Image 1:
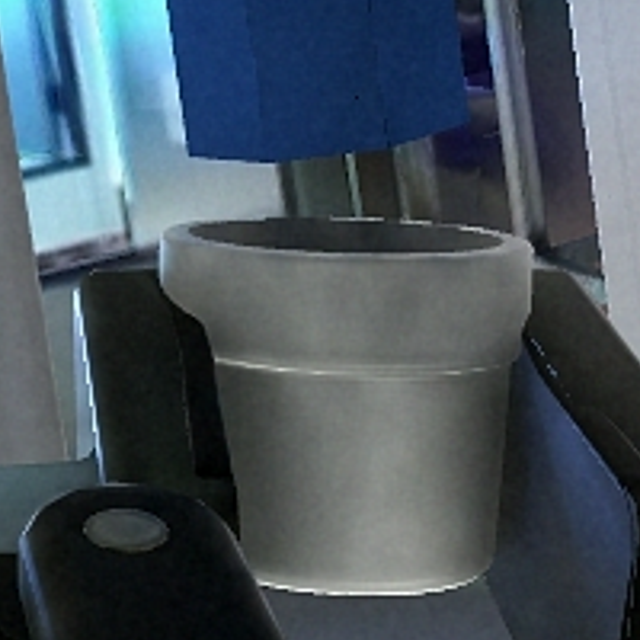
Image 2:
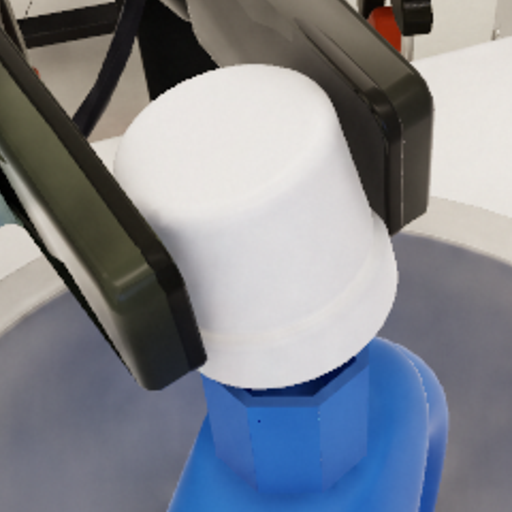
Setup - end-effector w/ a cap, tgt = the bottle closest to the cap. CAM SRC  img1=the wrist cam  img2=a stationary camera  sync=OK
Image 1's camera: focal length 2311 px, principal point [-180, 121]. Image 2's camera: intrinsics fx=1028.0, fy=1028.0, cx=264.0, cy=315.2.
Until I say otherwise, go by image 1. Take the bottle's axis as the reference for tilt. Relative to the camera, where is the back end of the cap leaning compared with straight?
Toward the camera
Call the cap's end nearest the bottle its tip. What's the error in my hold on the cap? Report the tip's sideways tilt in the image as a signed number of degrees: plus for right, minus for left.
9°
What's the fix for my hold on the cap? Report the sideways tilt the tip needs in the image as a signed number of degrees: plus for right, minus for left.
-9°
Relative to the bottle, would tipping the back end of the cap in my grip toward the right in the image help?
Yes
